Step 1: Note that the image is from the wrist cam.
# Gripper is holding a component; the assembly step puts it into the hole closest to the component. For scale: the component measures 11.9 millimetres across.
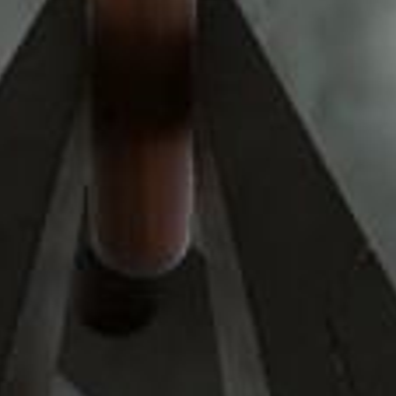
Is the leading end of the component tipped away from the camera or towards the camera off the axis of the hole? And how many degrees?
Towards, 3°
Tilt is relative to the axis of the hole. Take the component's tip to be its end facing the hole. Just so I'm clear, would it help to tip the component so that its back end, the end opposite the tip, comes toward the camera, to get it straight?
Yes
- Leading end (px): [139, 240]
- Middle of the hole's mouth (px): [114, 286]
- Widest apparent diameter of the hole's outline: 99 px
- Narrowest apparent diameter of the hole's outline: 96 px
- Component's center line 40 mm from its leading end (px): [141, 32]
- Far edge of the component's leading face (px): [138, 199]
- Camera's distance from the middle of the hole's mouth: 17.8 cm
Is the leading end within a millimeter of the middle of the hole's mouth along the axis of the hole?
No
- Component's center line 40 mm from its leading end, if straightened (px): [140, 51]
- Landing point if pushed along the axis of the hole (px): [139, 286]
